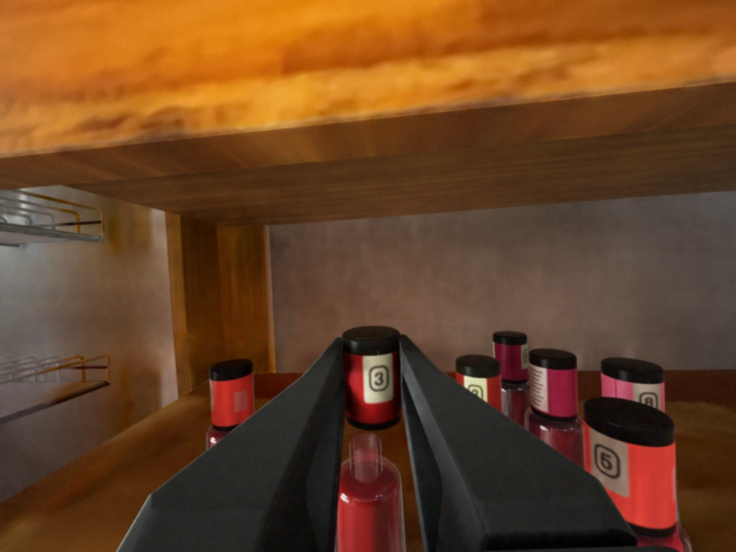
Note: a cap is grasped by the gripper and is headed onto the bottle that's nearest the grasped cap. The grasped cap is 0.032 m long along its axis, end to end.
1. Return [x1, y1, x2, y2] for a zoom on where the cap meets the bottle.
[290, 290, 510, 510]
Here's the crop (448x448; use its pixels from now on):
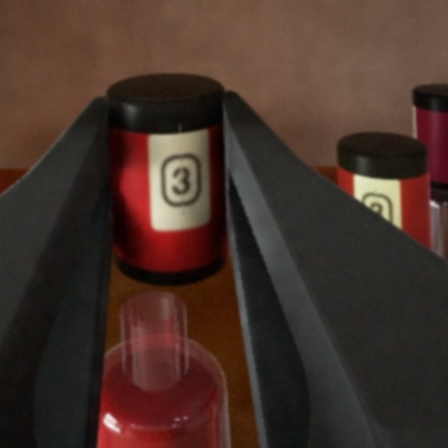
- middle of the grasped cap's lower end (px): (170, 252)
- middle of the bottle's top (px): (153, 308)
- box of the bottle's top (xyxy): [120, 290, 186, 328]
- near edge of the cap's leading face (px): (173, 286)
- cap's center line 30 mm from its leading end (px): (165, 95)
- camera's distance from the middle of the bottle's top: 13.7 cm
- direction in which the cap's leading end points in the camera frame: [0.03, 1.00, 0.06]
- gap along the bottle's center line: 14.4 mm
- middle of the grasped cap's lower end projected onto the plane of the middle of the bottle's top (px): (174, 328)

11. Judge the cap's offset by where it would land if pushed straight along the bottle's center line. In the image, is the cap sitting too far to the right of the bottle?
Yes

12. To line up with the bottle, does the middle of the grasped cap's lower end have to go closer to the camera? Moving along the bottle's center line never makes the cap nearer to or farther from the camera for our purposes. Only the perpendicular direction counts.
no

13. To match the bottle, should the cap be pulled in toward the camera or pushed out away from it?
Pushed out

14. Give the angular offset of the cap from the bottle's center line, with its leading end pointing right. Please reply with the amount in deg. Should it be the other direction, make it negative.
0

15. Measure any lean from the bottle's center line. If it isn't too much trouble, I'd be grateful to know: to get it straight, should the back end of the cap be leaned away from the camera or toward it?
Away

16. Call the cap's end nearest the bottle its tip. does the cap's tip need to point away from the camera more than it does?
no
